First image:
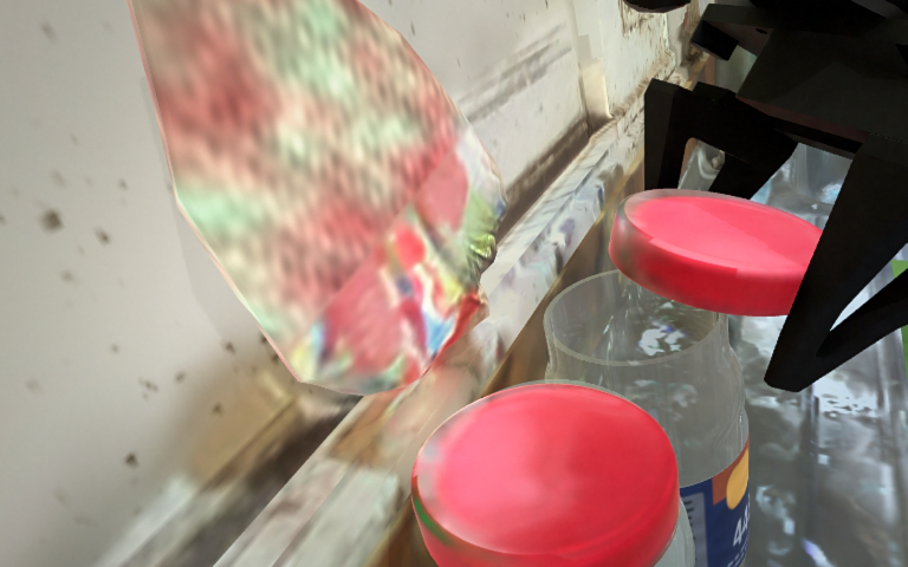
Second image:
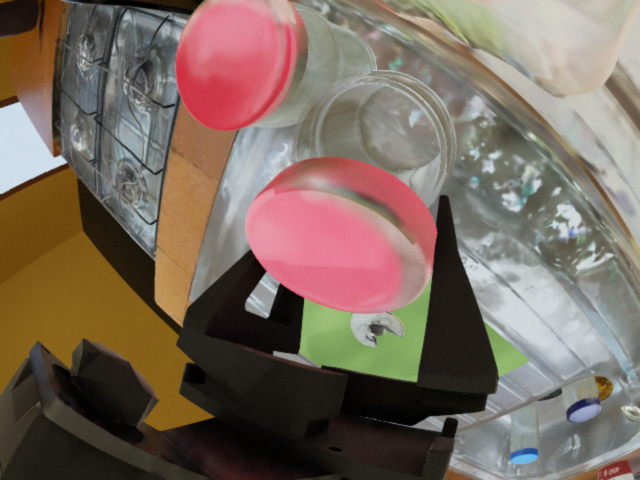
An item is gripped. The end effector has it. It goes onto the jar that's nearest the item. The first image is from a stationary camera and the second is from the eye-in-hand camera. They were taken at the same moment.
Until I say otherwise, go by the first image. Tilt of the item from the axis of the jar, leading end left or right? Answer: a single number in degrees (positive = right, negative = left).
-16
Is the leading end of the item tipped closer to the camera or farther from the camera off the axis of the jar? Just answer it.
Closer
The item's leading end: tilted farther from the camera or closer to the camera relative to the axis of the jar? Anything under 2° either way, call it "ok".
Closer
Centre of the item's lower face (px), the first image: (709, 265)
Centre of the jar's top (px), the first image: (630, 310)
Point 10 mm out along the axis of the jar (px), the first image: (628, 287)
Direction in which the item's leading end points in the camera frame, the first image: [-0.05, 0.88, 0.47]
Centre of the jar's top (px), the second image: (363, 157)
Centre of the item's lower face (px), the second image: (345, 233)
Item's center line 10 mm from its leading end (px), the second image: (336, 251)
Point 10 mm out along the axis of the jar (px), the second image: (356, 163)
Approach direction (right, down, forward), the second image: [0.40, -0.46, 0.79]
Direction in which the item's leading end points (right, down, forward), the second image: [0.38, -0.69, 0.62]
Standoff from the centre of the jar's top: 13.1 mm
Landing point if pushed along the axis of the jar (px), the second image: (355, 219)
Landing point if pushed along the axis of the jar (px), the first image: (710, 297)
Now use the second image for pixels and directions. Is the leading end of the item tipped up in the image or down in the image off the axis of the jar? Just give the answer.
Up
